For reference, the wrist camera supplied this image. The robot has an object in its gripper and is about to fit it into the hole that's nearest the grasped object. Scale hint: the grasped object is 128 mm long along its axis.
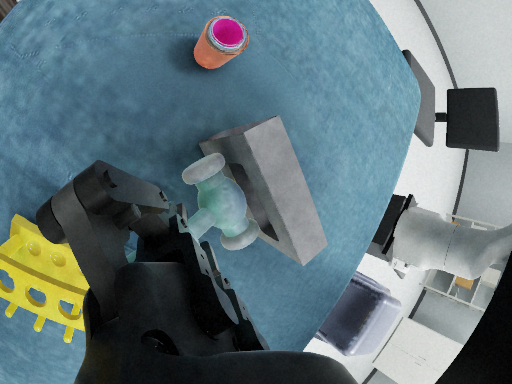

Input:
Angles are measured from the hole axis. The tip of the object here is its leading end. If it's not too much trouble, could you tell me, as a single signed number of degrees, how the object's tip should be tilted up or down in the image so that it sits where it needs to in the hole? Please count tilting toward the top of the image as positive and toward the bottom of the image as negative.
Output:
-9°

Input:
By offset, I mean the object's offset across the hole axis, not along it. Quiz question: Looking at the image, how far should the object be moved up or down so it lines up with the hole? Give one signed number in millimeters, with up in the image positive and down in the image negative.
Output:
-16.5 mm

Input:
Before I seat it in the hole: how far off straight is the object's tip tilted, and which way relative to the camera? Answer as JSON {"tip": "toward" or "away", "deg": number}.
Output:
{"tip": "away", "deg": 23}

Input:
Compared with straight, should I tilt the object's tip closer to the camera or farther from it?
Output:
Closer to the camera.

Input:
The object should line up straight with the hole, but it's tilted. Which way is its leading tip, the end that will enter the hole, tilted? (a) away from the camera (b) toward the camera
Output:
a
